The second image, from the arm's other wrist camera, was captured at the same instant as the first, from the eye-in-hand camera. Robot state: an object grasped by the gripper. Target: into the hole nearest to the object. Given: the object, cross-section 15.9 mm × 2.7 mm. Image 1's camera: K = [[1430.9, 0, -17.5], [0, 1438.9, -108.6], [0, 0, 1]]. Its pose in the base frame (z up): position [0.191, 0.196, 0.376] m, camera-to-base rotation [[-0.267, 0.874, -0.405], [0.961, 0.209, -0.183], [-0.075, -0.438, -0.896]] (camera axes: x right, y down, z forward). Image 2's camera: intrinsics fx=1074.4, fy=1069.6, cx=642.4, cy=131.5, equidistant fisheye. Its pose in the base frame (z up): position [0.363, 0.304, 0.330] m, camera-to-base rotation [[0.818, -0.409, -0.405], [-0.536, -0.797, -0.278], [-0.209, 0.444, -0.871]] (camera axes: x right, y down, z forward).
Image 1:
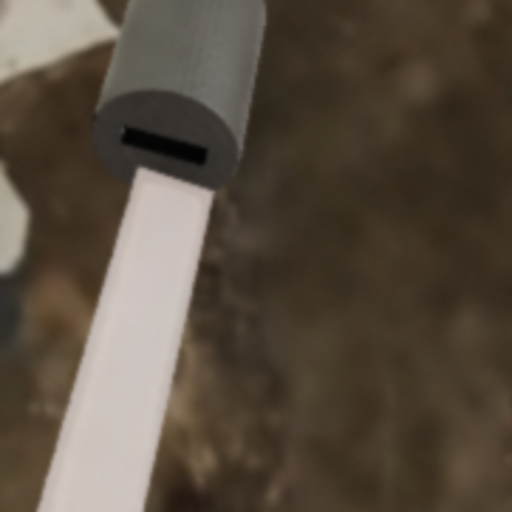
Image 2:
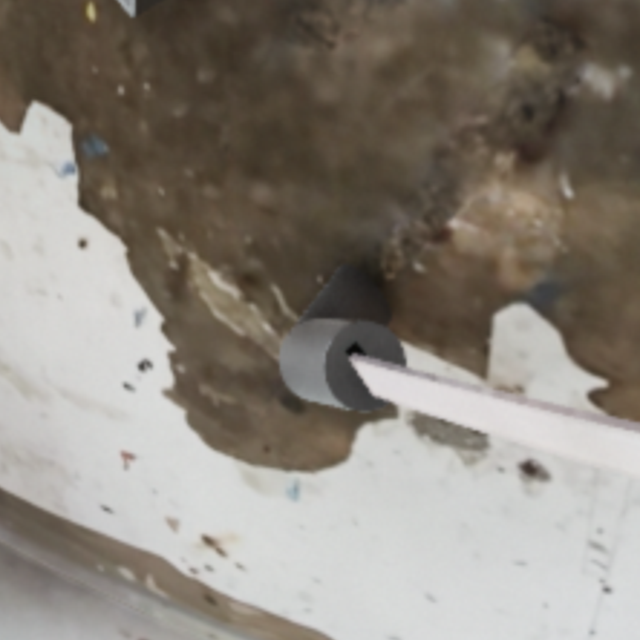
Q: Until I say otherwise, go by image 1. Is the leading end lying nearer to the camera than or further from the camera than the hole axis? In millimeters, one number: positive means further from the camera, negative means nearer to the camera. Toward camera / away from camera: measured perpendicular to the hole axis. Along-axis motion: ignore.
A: -7.4

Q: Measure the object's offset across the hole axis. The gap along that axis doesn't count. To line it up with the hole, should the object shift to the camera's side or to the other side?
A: the other side

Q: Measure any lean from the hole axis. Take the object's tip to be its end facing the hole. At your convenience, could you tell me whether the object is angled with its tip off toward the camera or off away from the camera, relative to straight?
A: Away

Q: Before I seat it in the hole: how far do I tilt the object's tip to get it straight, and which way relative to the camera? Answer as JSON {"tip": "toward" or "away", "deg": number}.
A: {"tip": "toward", "deg": 4}

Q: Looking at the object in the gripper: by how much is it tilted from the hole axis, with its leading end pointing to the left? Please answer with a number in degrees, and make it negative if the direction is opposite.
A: -1

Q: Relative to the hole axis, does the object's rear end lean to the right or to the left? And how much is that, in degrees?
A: left, 1 degree

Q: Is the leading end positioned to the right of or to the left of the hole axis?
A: right

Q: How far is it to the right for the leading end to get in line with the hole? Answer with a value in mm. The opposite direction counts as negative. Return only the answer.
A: -3.9
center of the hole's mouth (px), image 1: (164, 145)
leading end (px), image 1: (174, 183)
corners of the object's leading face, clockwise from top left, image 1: (138, 166), (213, 191), (210, 201), (135, 175)
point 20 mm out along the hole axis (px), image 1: (147, 213)
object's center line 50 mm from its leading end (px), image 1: (125, 373)
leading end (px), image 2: (363, 374)
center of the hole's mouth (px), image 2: (366, 366)
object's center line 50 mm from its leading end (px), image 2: (424, 392)
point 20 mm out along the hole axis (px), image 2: (389, 369)
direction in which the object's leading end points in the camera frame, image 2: [-0.58, 0.09, 0.81]
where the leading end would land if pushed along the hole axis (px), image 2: (344, 371)
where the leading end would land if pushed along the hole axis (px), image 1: (187, 126)

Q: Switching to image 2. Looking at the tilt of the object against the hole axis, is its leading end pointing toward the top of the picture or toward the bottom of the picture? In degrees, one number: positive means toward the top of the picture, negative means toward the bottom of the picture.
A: 3

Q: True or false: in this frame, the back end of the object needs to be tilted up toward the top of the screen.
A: True
